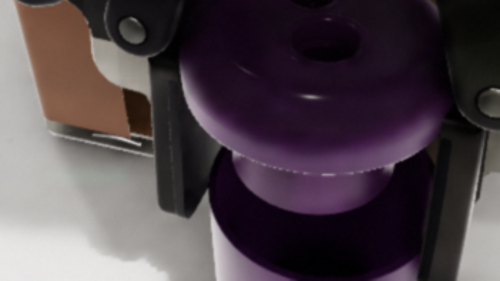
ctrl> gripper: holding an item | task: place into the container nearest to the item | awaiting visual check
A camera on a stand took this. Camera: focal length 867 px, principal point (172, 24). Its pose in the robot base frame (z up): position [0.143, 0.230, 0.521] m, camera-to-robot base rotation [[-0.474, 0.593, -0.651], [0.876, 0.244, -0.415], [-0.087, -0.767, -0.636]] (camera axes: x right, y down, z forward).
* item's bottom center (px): (312, 153)
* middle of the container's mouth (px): (323, 184)
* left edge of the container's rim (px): (216, 177)
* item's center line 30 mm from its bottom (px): (319, 19)
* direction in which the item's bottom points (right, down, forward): [0.05, 0.81, 0.59]
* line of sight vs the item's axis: 46°
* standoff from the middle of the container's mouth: 6.3 mm
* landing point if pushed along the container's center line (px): (311, 176)
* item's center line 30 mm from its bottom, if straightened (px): (314, 26)
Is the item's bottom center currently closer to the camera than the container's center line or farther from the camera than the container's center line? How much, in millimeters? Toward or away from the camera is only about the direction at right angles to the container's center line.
farther, 1.7 mm
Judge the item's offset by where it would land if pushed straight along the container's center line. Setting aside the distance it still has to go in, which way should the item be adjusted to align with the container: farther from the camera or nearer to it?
Nearer
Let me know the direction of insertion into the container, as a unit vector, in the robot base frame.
[0.00, 0.00, -1.00]
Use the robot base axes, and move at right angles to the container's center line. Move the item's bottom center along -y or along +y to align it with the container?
+y
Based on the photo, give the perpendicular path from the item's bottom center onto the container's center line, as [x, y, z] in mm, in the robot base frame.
[0.9, 2.7, 0.0]
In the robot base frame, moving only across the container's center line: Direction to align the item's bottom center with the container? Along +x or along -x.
+x
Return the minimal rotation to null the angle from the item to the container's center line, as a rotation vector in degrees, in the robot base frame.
[0, 4, 0]
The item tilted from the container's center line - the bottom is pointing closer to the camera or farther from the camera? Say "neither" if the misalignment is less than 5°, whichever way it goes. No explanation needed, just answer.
neither
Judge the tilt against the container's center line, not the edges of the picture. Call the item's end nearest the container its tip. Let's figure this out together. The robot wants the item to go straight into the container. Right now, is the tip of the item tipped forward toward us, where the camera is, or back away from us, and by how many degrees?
Forward toward us, 4 degrees.
